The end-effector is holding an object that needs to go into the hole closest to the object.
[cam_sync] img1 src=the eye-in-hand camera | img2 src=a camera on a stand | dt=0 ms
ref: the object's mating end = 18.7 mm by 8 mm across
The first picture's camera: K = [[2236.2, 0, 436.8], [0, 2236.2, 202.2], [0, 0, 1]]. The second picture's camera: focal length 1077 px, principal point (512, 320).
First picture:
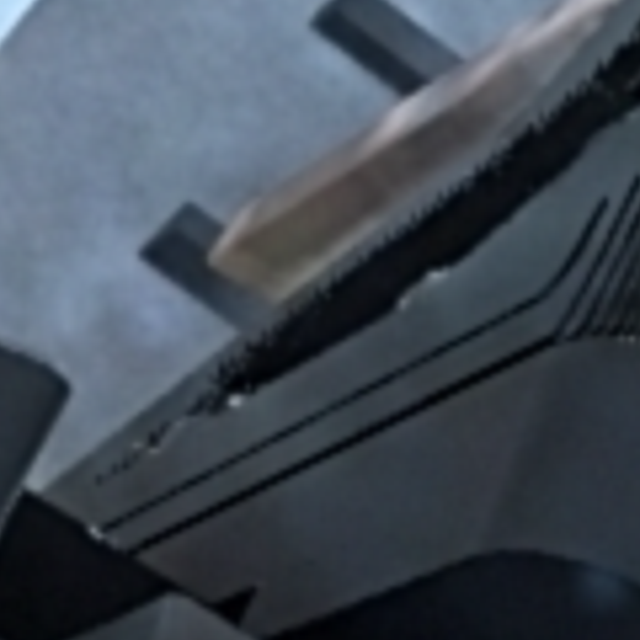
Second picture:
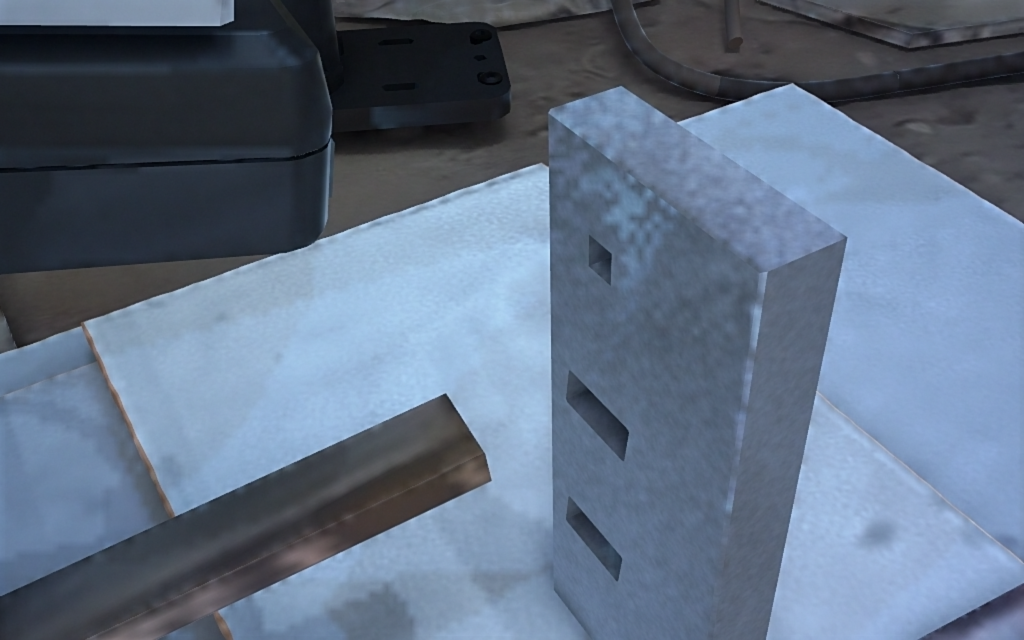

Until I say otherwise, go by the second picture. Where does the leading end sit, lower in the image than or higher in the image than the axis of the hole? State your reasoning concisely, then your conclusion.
Leading end at (471, 434), hole at (596, 415)
Gap along the axis ≈ 22.8 mm
Pushed straight in, it lands at (583, 384)
Its miss has a component of 32.6 px up in the image
Scale that way ≈ 5.7 px/mm
Offset = 32.6 / 5.7 = 5.7 mm
Answer: Higher

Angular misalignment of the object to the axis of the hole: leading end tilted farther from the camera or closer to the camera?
Closer

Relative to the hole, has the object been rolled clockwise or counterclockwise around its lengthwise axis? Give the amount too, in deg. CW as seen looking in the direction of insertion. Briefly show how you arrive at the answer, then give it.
Across its leading end, its midline runs from (464, 417) to (477, 451)
Matched to the hole, that would run from (465, 419) to (476, 449)
So it's rolled about 6° counterclockwise
Answer: 6° counterclockwise

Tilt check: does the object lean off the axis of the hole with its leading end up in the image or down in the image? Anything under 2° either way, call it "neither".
neither
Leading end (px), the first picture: (296, 282)
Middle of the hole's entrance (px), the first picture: (230, 277)
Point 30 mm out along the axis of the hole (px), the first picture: (308, 207)
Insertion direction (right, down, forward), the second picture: [0.86, -0.35, 0.38]
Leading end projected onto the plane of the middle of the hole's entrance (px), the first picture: (238, 329)

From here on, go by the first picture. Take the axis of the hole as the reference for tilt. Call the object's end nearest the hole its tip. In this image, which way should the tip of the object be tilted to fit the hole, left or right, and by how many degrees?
Right, 12 degrees

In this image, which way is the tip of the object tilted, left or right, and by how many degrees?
Left, 12 degrees

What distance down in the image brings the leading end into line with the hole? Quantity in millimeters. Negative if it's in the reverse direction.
-5.7

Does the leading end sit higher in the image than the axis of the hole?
No
